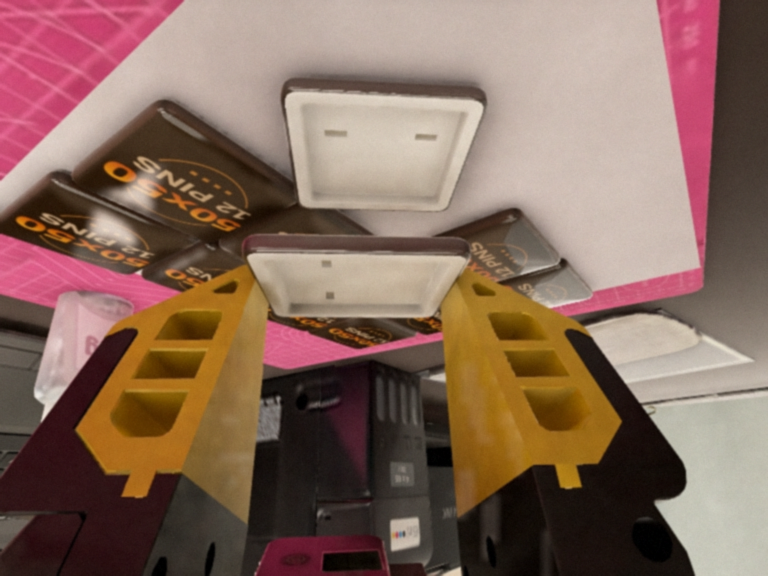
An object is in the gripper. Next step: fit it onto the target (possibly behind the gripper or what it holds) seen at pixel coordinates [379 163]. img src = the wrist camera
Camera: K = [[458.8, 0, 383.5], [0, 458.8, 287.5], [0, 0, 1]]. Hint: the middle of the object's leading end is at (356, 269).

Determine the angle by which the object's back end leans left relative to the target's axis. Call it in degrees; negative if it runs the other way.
0.3
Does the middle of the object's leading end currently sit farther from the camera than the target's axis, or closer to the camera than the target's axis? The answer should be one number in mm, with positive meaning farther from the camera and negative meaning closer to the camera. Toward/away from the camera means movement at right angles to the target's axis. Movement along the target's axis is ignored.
5.6
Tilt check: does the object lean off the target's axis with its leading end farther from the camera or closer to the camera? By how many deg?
3.6° closer
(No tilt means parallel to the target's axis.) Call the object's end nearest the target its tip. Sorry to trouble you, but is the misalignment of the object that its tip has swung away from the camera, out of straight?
No
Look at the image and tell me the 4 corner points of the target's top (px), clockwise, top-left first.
(277, 87), (494, 98), (448, 214), (296, 210)
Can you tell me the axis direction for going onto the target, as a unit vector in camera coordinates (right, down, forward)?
[-0.02, -0.92, 0.39]
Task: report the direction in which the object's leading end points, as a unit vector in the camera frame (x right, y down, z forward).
[-0.02, -0.94, 0.34]
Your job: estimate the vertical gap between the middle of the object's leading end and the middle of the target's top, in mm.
30.8
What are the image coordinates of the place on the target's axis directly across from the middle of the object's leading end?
(381, 260)
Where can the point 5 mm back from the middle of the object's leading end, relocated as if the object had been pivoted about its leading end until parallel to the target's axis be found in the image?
(356, 287)
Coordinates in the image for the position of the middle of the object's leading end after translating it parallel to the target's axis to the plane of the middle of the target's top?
(356, 175)
